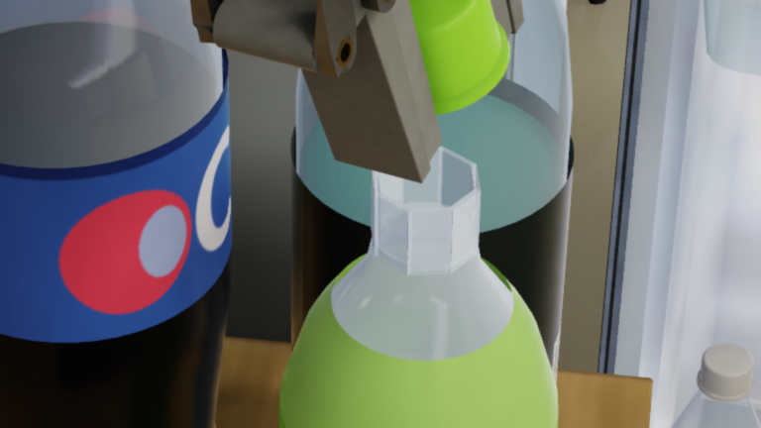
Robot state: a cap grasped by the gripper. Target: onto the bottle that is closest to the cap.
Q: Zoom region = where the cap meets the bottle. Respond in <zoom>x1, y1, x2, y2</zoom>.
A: <zoom>230, 0, 570, 340</zoom>
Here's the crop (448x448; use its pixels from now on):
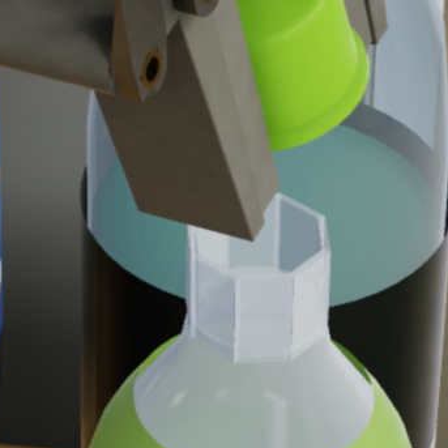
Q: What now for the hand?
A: Swing the cap's tail end 14° right and 9° away from the camera, pivoting on its lower end. Shift the cap 2.0 mm left and 6.4 mm away from the camera. Then push it straight on.
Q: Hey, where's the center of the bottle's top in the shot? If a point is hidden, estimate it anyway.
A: (258, 235)
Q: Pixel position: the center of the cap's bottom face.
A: (275, 83)
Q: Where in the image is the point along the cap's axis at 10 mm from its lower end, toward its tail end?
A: (263, 42)
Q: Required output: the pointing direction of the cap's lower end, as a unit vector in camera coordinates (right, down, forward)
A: [0.23, 0.67, 0.71]
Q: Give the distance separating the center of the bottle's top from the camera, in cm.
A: 65.0 cm
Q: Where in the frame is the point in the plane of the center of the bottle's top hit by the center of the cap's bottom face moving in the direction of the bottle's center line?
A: (269, 257)
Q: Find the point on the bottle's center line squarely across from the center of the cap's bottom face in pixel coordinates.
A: (264, 61)
